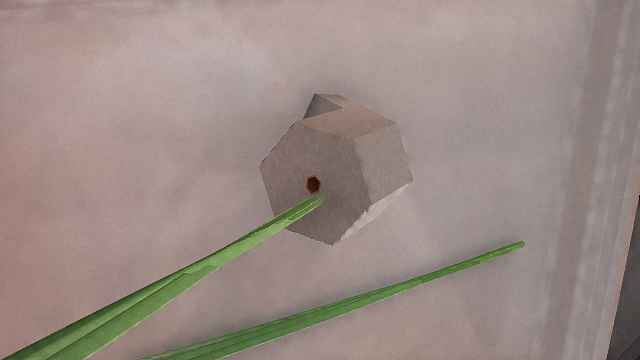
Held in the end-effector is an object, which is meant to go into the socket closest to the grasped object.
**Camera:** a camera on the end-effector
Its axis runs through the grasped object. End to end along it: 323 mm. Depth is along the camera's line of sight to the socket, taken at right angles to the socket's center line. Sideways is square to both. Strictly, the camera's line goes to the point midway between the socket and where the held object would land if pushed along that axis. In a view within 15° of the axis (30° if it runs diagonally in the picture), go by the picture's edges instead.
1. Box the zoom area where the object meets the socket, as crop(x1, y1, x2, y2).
crop(260, 150, 360, 250)
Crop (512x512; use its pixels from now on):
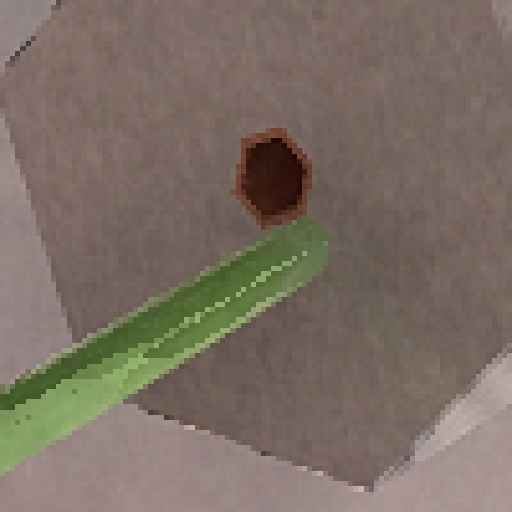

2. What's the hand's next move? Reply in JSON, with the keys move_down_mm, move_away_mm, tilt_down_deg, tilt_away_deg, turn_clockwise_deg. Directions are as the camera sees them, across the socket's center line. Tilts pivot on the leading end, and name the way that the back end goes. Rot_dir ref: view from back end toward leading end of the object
{"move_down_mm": -4.4, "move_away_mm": 0.7, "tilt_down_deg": -1, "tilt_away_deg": 6, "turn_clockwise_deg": 0}
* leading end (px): (308, 245)
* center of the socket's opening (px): (273, 178)
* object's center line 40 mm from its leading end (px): (16, 412)
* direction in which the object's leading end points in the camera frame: [0.35, -0.18, 0.92]
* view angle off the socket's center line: 30°
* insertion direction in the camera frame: [0.44, -0.20, 0.87]
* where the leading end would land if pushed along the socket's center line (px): (315, 241)
